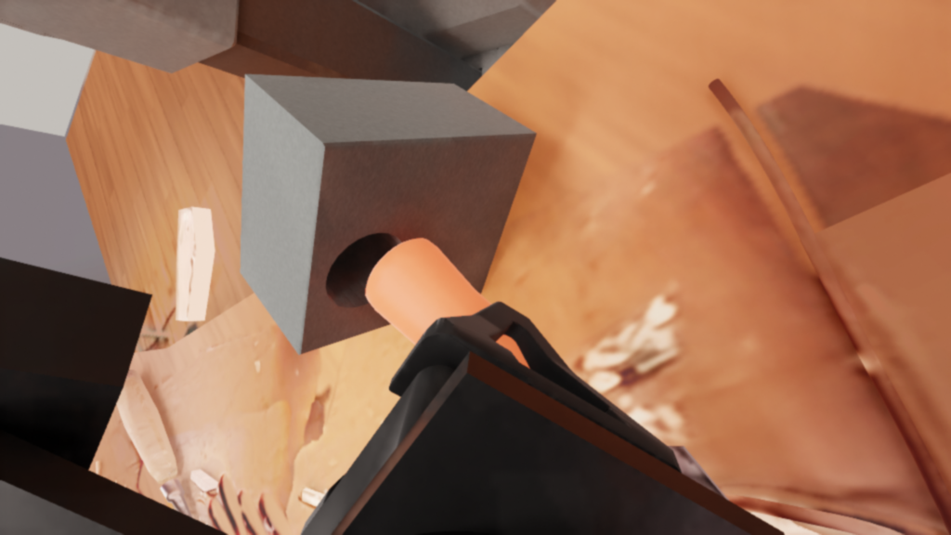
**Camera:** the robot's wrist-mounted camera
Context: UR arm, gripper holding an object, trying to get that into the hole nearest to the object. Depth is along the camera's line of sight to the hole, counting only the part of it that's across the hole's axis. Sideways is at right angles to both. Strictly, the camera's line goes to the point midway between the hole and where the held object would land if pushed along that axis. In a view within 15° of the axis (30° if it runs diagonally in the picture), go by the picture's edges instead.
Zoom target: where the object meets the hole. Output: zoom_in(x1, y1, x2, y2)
zoom_in(260, 160, 500, 400)
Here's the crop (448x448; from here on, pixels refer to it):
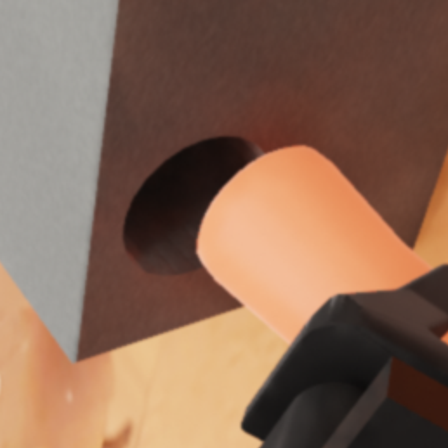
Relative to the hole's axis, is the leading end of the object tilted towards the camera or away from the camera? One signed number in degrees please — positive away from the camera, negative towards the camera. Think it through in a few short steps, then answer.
Leading end at (254, 200)
20 mm back along its center line: (317, 263)
If it were straight, that would be at (310, 257)
The difference has a component of 11.1 px away from the camera
At about 2.73 px/mm, that's 11.1 / 2.73 = 4.1 mm
Its tail end leans asin(4.1 / 20) = 12° that way, so its leading end points towards the camera
Answer: -12
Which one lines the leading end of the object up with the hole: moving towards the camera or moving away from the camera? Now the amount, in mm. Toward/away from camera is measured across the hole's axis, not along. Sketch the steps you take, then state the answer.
Leading end at (254, 200), hole at (200, 208)
Gap along the axis ≈ 4.1 mm
Pushed straight in, it lands at (243, 190)
Its miss has a component of 16.3 px away from the camera
Scale that way ≈ 3.07 px/mm
Offset = 16.3 / 3.07 = 5.3 mm
Answer: 5.3 mm towards
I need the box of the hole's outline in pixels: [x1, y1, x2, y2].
[122, 136, 270, 275]
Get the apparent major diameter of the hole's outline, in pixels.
172
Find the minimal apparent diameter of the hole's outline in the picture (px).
110
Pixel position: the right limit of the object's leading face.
(307, 149)
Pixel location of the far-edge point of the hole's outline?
(237, 243)
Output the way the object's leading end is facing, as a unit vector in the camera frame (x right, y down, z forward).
[-0.69, -0.63, 0.34]
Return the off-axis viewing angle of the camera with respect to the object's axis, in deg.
64
